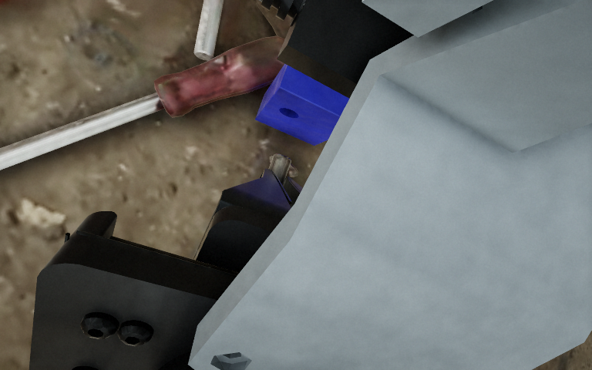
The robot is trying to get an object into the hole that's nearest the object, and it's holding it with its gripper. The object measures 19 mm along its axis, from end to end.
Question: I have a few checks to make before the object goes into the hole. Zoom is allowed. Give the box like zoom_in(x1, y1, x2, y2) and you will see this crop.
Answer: zoom_in(240, 90, 380, 230)
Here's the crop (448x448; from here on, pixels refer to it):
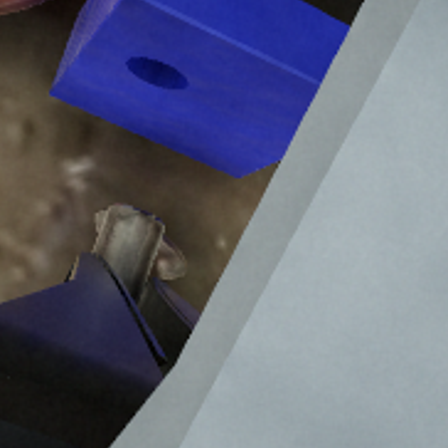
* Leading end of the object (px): (138, 214)
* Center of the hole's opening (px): (157, 74)
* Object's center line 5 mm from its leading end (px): (128, 242)
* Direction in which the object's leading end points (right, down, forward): [0.32, -0.93, 0.16]
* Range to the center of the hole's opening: 17.8 cm
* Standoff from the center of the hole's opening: 27.6 mm
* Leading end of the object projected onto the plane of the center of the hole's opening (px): (190, 64)
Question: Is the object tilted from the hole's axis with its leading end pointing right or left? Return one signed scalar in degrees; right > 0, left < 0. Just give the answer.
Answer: 1
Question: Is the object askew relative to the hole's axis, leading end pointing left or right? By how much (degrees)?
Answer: Right, 1°
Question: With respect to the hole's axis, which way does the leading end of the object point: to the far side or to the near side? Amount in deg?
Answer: 0°
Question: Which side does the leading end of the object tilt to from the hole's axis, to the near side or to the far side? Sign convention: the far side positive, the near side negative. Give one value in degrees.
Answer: 0
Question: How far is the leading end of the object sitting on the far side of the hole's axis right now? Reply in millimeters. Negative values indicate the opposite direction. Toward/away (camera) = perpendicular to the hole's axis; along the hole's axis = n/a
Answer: -9.5
